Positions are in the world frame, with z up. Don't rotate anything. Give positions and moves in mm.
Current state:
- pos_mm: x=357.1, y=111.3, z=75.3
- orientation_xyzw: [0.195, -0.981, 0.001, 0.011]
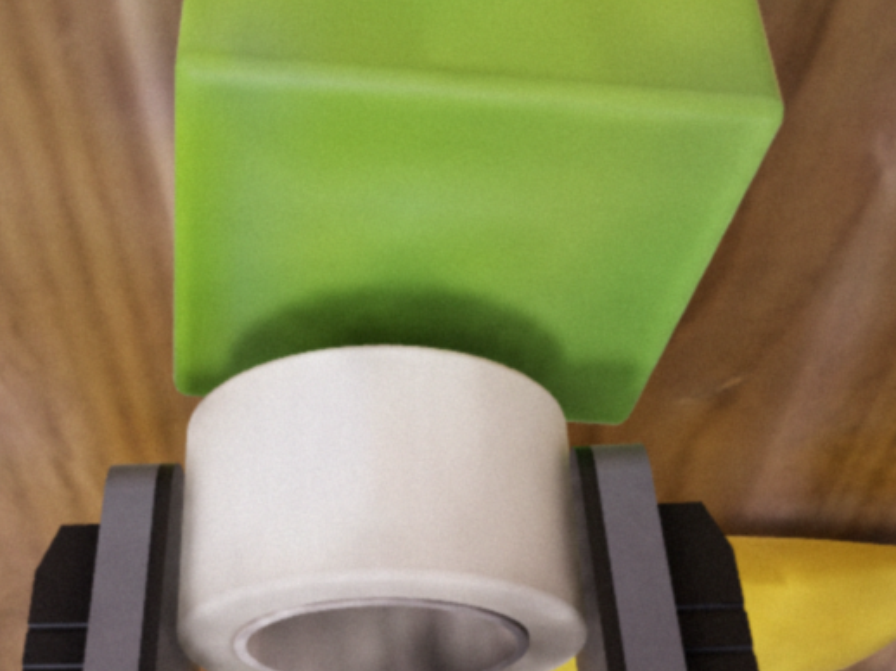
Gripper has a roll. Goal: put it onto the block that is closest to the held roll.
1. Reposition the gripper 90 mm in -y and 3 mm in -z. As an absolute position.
x=357.1, y=21.3, z=72.3
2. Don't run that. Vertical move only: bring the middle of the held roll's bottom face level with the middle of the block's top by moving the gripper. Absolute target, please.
x=357.1, y=111.3, z=63.4
